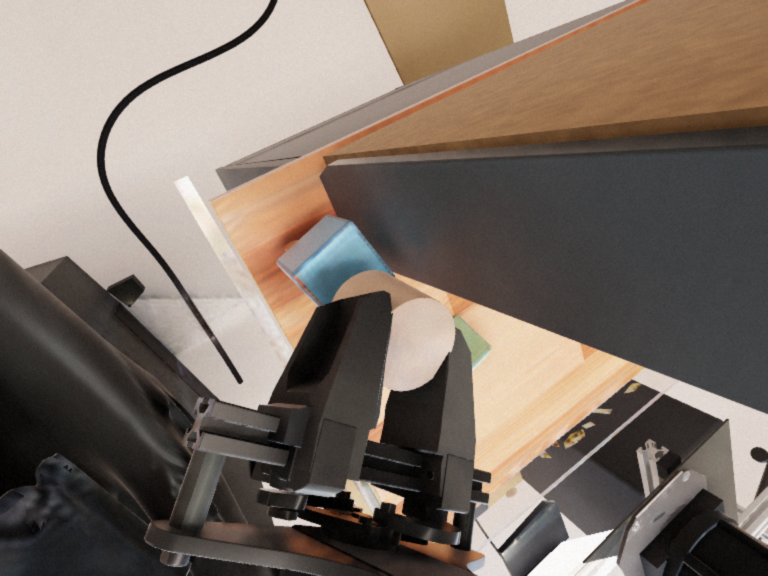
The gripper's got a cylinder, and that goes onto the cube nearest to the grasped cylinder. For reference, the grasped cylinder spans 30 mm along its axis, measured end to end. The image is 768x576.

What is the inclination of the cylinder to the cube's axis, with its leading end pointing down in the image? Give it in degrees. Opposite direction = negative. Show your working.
Leading end at (367, 310)
20 mm back along its center line: (397, 333)
If it were straight, that would be at (393, 329)
The difference has a component of 4.6 px down in the image
At about 3.08 px/mm, that's 4.6 / 3.08 = 1.5 mm
Its back end leans asin(1.5 / 20) = 4° that way, so its leading end points up in the image
Answer: -4

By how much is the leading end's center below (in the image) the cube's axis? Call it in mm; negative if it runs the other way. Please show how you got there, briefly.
Leading end at (367, 310), cube at (347, 276)
Gap along the axis ≈ 16.7 mm
Pushed straight on, it lands at (350, 298)
Its miss has a component of 22.1 px down in the image
Scale that way ≈ 2.57 px/mm
Offset = 22.1 / 2.57 = 8.6 mm
Answer: 8.6

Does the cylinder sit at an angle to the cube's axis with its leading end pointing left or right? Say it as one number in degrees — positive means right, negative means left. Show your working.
Leading end at (367, 310)
20 mm back along its center line: (397, 333)
If it were straight, that would be at (393, 329)
The difference has a component of 4.6 px right
At about 2.97 px/mm, that's 4.6 / 2.97 = 1.5 mm
Its back end leans asin(1.5 / 20) = 4° that way, so its leading end points left
Answer: -4
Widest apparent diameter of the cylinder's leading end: 85 px
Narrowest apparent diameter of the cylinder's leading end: 69 px
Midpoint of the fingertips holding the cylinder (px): (399, 317)
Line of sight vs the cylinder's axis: 35 degrees
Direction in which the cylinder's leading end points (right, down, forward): [-0.49, -0.30, 0.82]
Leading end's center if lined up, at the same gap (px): (364, 287)
